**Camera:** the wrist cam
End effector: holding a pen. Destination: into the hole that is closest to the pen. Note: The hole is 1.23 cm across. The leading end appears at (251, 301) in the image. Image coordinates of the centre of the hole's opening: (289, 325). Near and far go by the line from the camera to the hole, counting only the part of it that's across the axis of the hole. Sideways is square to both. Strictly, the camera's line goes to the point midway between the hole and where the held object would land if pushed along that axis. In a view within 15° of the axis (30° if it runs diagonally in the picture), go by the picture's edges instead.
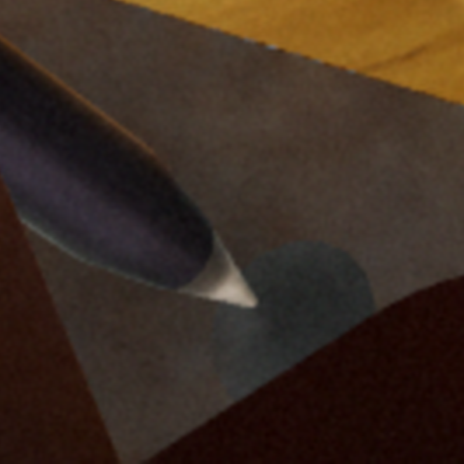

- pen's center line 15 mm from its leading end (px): (120, 208)
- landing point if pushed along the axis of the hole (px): (303, 343)
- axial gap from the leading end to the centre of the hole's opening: 6.3 mm
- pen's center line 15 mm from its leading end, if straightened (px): (116, 193)

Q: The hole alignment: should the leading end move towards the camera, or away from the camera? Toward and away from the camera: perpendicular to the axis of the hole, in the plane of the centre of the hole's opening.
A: away

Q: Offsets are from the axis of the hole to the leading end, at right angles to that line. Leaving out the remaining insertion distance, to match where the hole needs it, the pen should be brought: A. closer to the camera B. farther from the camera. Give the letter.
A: B

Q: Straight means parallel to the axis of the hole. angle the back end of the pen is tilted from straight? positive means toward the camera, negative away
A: +4°

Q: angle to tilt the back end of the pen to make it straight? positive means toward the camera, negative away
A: -4°
